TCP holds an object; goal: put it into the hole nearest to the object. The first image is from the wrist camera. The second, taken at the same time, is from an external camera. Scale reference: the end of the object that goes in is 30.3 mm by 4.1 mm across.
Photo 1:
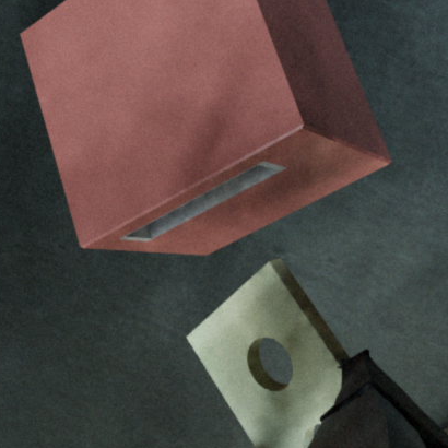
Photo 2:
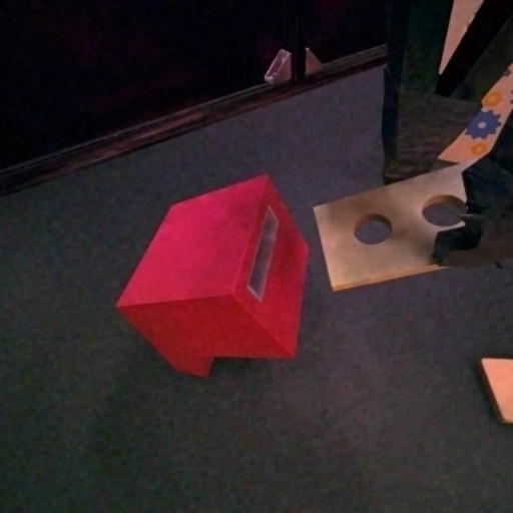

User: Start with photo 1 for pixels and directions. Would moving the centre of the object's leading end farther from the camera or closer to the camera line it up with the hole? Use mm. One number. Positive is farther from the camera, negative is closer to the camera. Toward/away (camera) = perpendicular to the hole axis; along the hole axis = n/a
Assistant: -2
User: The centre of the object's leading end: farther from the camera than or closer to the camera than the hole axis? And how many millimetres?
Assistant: farther, 2 mm
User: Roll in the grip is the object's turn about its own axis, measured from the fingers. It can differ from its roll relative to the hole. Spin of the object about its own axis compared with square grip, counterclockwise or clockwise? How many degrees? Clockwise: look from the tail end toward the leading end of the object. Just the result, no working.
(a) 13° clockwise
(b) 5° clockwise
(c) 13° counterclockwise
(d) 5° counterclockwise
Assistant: c
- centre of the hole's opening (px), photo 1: (201,204)
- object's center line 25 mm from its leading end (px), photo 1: (298,402)
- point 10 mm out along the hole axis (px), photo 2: (290,245)
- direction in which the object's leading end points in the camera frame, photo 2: [-0.93, 0.24, 0.26]
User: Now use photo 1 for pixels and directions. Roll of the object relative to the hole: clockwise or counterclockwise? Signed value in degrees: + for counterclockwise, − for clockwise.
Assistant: 14
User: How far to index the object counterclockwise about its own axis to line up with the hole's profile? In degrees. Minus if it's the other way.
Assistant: -14
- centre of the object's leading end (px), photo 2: (322,246)
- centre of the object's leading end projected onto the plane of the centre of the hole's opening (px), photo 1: (201,207)
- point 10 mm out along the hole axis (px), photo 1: (215,248)
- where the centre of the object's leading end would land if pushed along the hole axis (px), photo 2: (266,256)
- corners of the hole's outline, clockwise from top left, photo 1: (125,236), (258,164), (279,170), (151,238)
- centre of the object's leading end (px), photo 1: (230,298)
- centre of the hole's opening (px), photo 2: (265,250)
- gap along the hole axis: 21 mm
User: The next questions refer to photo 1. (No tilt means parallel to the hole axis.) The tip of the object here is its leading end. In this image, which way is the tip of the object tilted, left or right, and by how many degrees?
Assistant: Left, 14 degrees
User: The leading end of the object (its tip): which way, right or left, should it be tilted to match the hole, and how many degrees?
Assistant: Right, 14°
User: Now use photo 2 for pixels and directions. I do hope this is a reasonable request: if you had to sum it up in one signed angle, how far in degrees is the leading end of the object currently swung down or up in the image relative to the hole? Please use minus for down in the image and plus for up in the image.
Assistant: -4°
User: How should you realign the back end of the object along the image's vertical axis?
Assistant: Tilt it down
